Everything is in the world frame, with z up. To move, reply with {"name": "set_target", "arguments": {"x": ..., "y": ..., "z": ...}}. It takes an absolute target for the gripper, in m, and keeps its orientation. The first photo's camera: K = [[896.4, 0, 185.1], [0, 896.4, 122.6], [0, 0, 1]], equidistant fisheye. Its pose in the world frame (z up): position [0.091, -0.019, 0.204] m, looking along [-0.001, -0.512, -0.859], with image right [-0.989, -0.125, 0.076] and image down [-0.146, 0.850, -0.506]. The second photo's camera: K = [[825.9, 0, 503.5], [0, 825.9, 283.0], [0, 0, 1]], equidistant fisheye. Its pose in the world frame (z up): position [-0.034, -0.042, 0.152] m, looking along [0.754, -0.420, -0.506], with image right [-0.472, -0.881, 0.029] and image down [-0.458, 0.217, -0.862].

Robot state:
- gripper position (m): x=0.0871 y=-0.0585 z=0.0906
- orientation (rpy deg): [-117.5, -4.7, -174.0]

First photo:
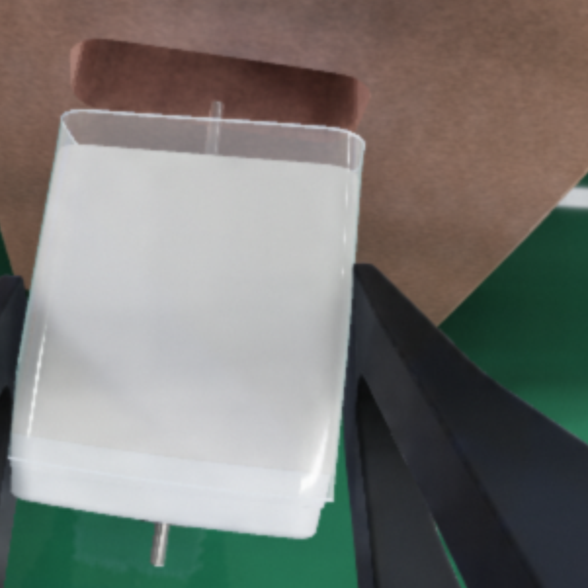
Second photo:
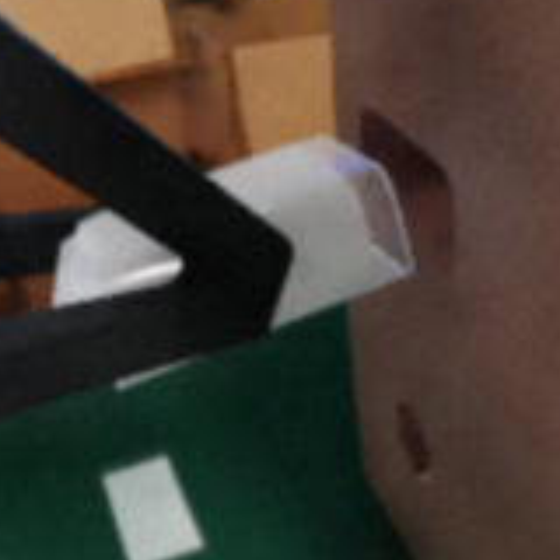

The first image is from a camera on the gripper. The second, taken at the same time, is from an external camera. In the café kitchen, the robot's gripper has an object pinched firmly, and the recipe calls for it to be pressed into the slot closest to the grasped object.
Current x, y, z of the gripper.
x=0.0871 y=-0.0585 z=0.0906

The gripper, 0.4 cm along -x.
{"name": "set_target", "arguments": {"x": 0.0831, "y": -0.0585, "z": 0.0906}}
